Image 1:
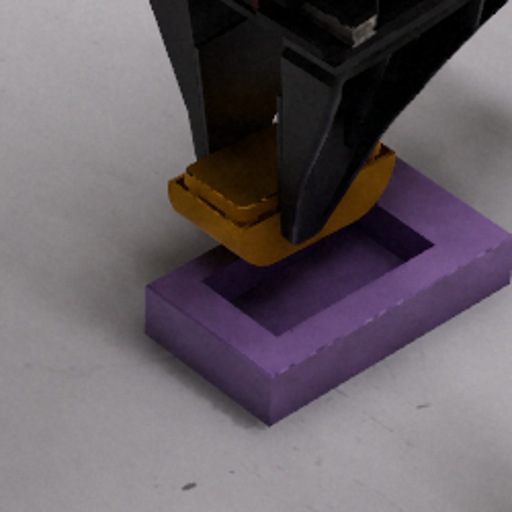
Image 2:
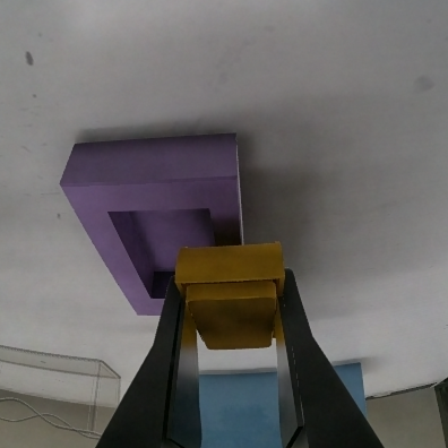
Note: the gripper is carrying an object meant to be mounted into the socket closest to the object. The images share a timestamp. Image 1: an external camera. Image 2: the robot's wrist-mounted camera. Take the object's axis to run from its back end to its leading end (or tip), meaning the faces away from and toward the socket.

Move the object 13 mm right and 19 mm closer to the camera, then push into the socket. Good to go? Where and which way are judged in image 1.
Not yet. Swing the object's back end 2.4 degrees closer to the camera, pivoting on its leading end. Then make that move, and push it straight in.
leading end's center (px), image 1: (279, 217)
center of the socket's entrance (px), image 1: (318, 262)
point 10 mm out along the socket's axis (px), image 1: (320, 237)
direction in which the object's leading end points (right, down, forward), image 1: [-0.09, 0.79, 0.61]
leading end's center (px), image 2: (234, 269)
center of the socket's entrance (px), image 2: (174, 262)
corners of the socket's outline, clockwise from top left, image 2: (107, 211), (209, 208), (224, 297), (150, 298)
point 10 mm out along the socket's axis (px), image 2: (172, 285)
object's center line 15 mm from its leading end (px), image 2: (235, 305)
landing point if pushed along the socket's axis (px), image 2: (234, 266)
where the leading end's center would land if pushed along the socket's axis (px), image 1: (278, 220)
